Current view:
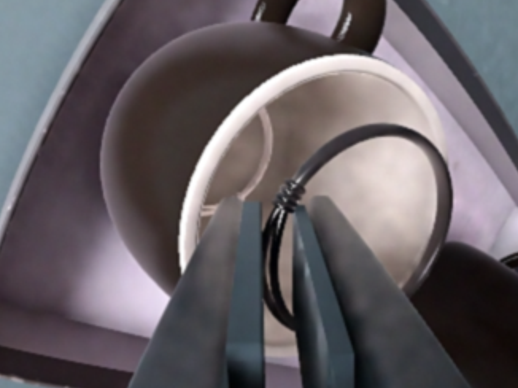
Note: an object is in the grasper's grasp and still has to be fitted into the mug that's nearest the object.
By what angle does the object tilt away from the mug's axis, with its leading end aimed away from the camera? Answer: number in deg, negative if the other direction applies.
1

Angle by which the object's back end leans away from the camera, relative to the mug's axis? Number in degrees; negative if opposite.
-1

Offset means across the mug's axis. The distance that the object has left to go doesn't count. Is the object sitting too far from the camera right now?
No

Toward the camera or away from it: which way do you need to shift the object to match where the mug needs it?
Away
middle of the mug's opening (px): (341, 224)
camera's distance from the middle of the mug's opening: 9.4 cm
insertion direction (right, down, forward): [-0.50, -0.49, 0.71]
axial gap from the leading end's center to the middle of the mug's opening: 9.1 mm
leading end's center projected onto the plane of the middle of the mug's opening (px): (331, 220)
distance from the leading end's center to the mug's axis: 3.2 mm
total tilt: 1°
